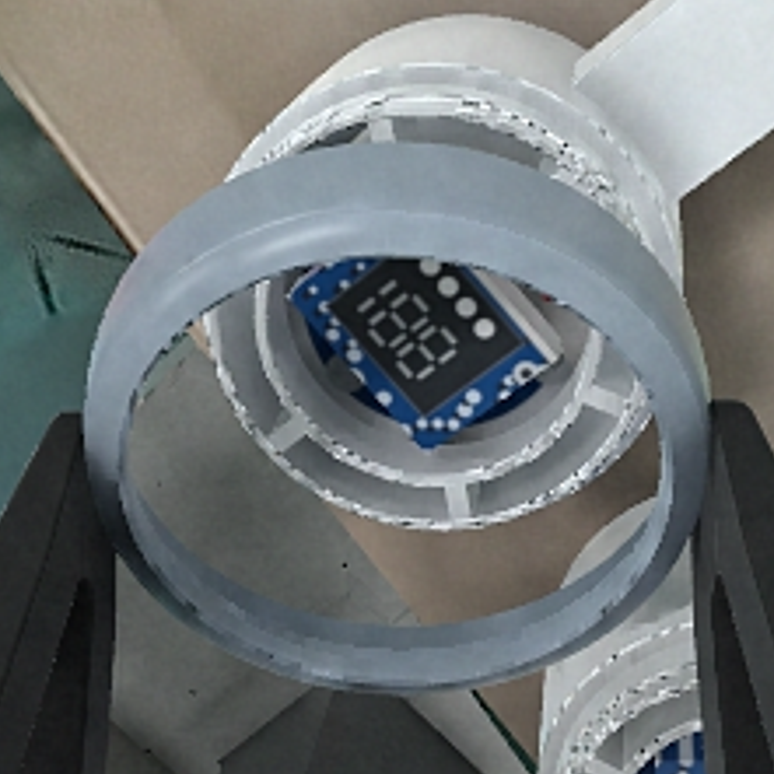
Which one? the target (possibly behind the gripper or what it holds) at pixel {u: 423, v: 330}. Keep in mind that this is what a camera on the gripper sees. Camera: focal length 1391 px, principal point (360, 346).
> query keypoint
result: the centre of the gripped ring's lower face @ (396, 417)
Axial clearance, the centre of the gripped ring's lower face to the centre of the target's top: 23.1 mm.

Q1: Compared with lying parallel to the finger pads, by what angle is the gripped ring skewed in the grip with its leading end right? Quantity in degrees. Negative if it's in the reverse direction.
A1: 0.5
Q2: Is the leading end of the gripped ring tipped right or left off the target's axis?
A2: left
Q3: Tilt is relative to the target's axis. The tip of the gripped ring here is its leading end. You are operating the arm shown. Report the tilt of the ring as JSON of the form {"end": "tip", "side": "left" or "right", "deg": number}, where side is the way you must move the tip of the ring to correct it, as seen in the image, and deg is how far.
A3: {"end": "tip", "side": "right", "deg": 11.3}
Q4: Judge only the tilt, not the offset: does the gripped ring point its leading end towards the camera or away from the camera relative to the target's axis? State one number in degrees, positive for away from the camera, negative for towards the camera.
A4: -10.0
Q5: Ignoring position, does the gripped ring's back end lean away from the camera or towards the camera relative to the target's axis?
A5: away
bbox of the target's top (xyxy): [205, 105, 654, 531]
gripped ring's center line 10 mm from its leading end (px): (393, 482)
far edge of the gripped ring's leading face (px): (303, 621)
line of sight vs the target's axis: 21.6°
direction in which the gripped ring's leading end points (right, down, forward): [0.05, -0.56, 0.83]
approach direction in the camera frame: [0.18, -0.35, 0.92]
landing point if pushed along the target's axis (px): (428, 336)
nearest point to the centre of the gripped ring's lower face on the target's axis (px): (391, 410)
